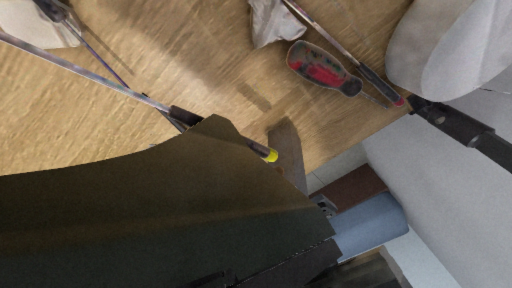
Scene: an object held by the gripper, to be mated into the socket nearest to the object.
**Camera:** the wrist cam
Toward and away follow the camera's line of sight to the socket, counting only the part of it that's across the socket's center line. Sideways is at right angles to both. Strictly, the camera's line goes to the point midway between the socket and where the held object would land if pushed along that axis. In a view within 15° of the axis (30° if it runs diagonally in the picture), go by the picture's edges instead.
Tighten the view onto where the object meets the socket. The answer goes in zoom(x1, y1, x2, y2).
zoom(220, 100, 320, 200)
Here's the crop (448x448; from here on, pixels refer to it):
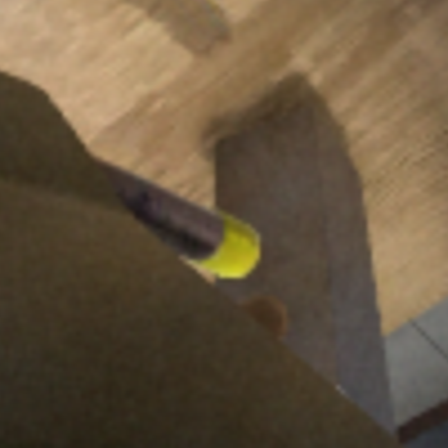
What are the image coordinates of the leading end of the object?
(242, 253)
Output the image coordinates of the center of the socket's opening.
(255, 326)
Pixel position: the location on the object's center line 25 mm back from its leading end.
(147, 211)
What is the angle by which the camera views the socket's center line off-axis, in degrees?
38 degrees
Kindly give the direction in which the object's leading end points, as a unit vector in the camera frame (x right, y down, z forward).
[0.68, 0.32, 0.66]
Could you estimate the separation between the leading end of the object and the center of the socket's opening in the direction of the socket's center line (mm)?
18 mm
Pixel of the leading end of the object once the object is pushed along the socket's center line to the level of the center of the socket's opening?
(285, 298)
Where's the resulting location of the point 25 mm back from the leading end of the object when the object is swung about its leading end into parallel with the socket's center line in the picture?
(170, 177)
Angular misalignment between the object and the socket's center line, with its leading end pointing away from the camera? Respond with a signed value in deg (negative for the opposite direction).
+2
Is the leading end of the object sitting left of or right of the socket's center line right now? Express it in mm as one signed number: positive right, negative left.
+8
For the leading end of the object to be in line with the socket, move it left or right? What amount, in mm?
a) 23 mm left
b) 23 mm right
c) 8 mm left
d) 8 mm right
c
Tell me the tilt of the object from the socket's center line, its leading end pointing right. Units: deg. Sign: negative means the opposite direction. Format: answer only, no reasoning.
+15
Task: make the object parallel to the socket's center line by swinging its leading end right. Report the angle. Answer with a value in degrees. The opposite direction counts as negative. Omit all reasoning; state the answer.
-15
